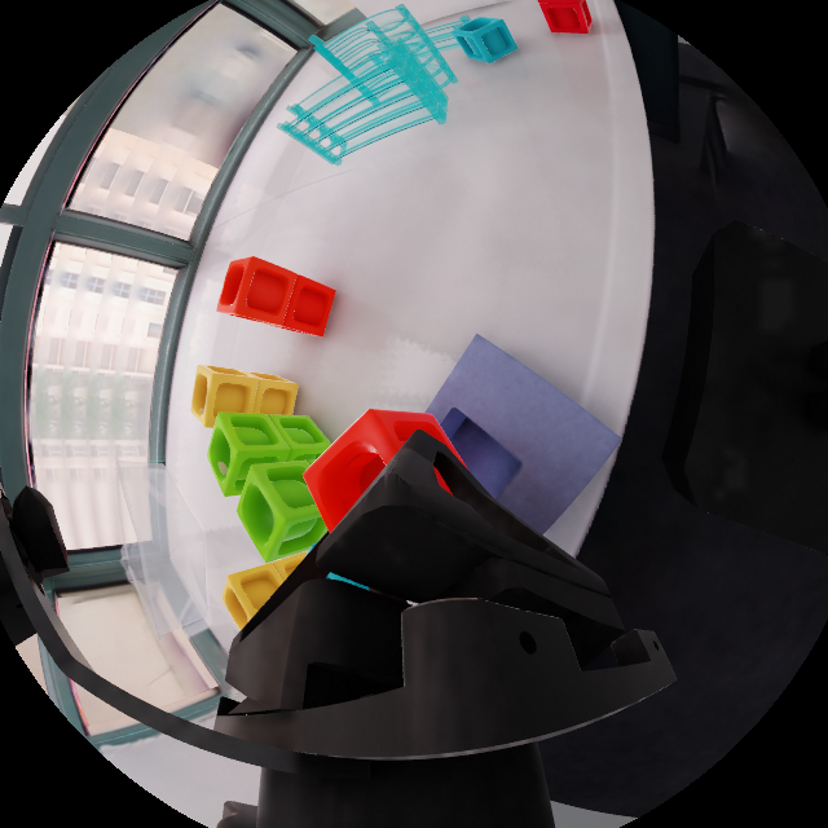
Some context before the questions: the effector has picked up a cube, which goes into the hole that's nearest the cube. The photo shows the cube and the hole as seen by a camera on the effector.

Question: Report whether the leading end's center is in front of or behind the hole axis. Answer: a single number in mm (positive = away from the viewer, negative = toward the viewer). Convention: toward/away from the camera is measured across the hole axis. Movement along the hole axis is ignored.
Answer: 8.6
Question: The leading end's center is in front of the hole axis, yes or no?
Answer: No
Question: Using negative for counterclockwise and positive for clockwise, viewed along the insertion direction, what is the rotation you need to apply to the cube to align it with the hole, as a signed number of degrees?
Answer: -17°
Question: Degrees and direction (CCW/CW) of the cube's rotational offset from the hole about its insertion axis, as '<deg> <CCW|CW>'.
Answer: 17 CW
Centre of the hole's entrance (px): (460, 469)
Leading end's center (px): (422, 480)
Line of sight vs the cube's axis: 31°
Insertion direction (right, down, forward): [0.53, 0.03, 0.85]
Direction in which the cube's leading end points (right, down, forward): [0.52, 0.04, 0.86]
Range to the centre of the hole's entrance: 16.1 cm
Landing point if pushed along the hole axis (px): (446, 473)
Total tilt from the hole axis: 1°
